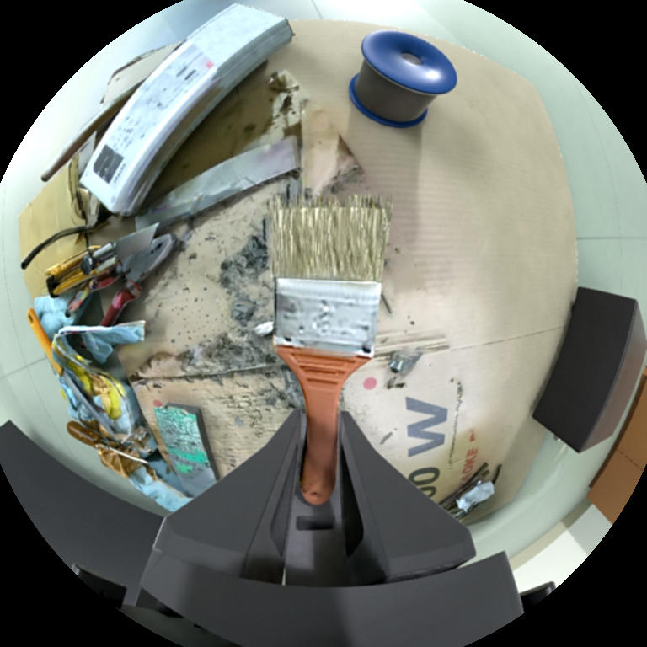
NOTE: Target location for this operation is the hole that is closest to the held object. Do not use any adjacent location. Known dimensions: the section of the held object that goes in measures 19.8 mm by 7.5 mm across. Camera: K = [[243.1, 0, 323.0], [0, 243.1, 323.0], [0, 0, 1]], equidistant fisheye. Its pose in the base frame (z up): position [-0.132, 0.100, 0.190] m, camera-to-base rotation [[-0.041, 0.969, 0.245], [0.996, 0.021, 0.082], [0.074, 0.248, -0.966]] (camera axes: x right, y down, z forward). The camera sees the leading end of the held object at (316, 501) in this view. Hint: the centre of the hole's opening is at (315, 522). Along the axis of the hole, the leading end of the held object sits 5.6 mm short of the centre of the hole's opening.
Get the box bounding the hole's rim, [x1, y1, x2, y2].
[295, 514, 336, 530]
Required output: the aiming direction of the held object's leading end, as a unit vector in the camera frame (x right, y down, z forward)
[-0.04, 0.97, 0.24]
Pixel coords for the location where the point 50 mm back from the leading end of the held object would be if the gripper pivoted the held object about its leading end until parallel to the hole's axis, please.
(318, 443)
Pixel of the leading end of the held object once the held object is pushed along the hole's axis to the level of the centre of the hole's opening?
(316, 506)
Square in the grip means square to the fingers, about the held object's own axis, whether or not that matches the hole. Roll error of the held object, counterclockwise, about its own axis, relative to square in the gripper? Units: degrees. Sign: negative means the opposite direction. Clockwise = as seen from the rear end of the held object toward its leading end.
-6
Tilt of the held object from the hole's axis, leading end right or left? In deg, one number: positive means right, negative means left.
0
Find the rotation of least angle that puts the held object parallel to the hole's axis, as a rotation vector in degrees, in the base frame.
[0, 1, 0]
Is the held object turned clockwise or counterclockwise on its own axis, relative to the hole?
Clockwise
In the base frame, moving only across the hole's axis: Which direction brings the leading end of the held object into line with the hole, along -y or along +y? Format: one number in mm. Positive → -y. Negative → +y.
0.8
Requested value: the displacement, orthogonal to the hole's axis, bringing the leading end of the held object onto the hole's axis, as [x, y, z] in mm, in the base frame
[0.0, -0.8, 12.5]
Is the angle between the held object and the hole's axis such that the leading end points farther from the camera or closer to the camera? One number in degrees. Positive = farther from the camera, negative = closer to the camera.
-1
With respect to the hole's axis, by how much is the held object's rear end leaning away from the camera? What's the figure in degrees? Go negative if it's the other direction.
1
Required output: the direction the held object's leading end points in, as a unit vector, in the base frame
[1.00, 0.00, 0.01]
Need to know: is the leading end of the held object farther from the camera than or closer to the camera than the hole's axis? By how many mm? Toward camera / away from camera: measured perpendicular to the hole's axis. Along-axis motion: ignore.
Farther, 12.5 mm
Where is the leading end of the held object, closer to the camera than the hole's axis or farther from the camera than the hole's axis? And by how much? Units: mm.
Farther, 12.5 mm
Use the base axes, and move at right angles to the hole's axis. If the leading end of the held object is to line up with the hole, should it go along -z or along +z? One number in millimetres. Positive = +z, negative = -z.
12.5
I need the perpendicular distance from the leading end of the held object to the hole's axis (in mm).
12.5 mm
